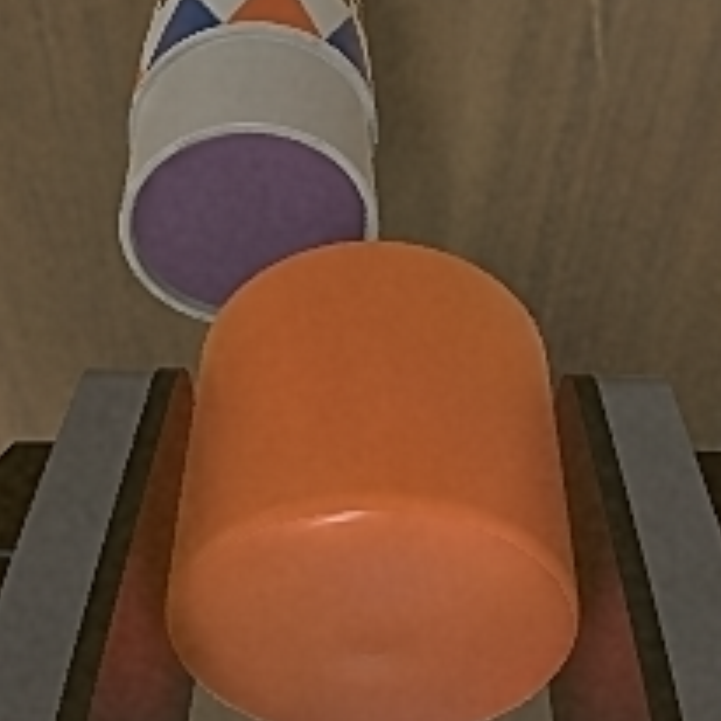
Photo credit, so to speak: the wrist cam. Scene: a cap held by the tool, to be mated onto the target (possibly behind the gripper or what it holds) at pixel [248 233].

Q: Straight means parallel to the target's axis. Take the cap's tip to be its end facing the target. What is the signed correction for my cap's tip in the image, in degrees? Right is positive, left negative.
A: -4°
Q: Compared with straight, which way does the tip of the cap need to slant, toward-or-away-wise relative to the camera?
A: Toward the camera
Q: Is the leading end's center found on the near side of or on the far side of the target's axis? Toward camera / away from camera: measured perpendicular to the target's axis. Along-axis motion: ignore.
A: near side
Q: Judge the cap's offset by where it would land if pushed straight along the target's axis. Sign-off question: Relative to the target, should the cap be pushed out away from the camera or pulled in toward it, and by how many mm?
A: Out away from the camera, 2.7 mm
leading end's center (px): [373, 383]
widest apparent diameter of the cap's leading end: 346 px
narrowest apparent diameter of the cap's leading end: 259 px
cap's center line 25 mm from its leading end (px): [372, 651]
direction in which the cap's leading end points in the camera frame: [0.00, -0.74, 0.68]
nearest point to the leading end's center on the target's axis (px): [245, 411]
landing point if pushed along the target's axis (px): [356, 207]
